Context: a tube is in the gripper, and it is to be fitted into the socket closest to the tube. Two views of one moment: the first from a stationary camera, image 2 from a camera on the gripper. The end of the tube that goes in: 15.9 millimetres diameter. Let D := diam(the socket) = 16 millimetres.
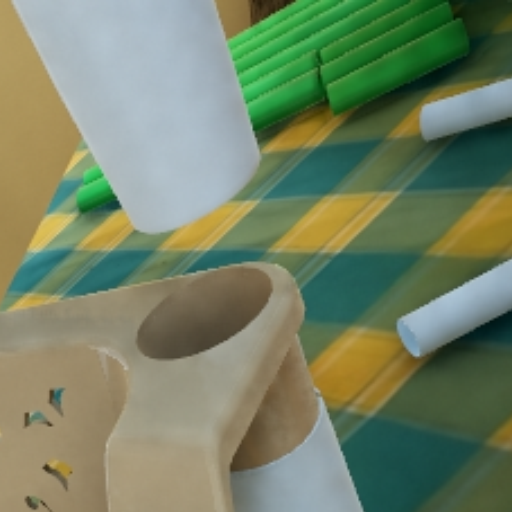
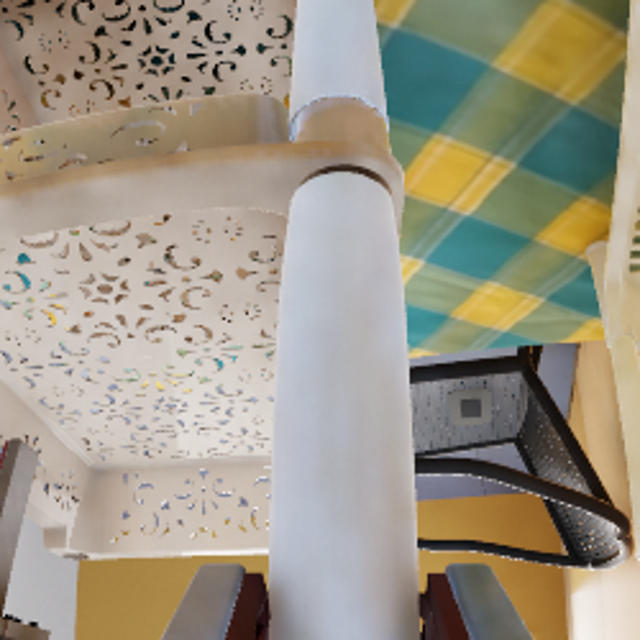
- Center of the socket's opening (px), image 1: [201, 313]
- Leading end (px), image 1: [195, 192]
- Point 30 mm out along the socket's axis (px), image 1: [84, 64]
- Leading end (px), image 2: [341, 205]
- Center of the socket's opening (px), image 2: [343, 198]
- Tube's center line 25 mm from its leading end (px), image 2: [341, 340]
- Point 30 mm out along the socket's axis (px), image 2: [345, 342]
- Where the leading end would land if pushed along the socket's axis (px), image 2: [341, 161]
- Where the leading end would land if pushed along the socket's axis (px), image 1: [226, 266]
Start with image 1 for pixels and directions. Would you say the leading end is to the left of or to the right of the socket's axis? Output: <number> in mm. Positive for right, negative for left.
4.7
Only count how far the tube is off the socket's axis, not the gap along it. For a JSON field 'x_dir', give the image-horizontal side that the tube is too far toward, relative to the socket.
right
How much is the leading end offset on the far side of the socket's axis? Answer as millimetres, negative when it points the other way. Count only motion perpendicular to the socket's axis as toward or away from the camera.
7.5
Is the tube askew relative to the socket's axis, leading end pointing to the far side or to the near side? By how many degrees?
Near side, 1°
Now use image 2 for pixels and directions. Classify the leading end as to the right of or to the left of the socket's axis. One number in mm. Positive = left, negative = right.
0.3
